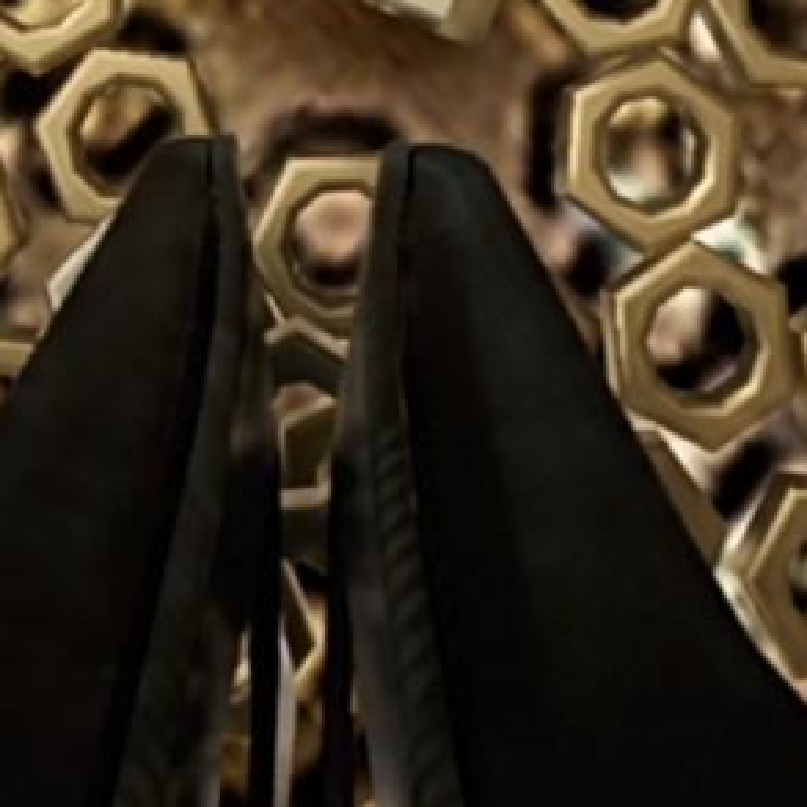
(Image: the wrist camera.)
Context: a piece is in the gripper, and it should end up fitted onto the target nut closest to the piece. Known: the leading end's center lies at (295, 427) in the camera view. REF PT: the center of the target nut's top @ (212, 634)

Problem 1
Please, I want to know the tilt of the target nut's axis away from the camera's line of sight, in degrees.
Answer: 12 deg
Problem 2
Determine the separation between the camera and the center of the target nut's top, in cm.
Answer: 11.6 cm
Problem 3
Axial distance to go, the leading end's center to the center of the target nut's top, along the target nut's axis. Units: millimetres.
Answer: Unclear when looking along the axis: probably 0 to 11 mm. A side view would help.
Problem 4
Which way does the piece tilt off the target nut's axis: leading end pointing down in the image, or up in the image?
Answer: up
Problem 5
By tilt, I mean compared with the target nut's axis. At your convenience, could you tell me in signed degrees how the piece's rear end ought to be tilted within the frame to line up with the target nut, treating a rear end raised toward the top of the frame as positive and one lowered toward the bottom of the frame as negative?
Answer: +3°
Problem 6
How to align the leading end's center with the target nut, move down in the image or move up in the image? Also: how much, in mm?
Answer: down, 9 mm
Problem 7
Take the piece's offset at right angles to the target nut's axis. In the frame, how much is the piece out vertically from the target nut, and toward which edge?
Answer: 9 mm, toward the top edge
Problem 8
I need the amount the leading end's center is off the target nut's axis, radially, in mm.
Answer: 10 mm
